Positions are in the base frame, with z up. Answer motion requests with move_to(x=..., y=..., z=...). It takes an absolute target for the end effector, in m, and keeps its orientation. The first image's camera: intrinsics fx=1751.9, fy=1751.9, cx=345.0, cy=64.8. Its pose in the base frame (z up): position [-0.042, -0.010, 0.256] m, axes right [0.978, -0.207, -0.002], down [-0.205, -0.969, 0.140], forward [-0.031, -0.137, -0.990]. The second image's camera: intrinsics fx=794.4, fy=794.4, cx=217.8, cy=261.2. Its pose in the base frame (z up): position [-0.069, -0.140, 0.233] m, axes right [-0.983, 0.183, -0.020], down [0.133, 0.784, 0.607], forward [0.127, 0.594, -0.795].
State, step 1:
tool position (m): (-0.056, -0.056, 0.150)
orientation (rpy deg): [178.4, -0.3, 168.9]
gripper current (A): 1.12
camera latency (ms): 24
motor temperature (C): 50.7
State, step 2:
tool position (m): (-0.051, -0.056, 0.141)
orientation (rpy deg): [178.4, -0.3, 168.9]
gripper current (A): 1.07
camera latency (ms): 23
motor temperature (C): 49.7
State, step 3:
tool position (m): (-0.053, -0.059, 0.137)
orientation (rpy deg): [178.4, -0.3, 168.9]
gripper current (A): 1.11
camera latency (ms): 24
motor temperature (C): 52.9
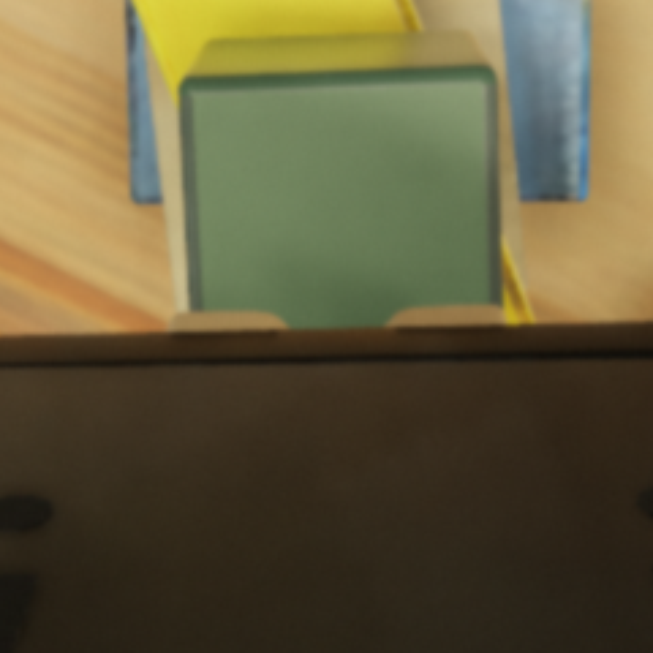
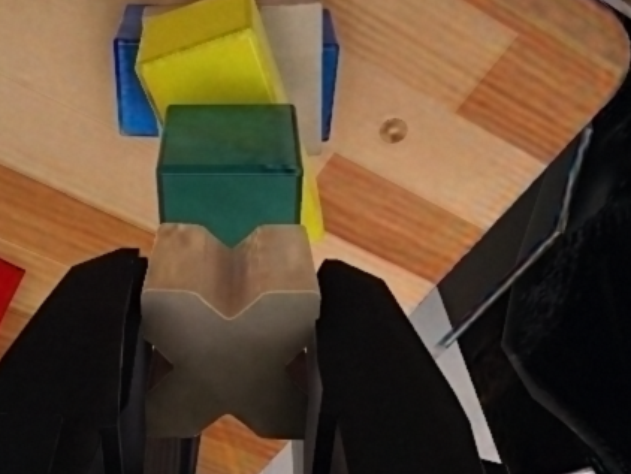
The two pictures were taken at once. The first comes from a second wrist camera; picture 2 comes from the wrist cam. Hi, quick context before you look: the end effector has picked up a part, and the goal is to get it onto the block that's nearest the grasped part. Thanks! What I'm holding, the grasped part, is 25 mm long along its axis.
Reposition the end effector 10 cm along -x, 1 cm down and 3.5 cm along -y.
move_to(x=-0.153, y=-0.094, z=0.127)
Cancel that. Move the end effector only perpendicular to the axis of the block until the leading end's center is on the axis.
move_to(x=-0.051, y=-0.050, z=0.137)
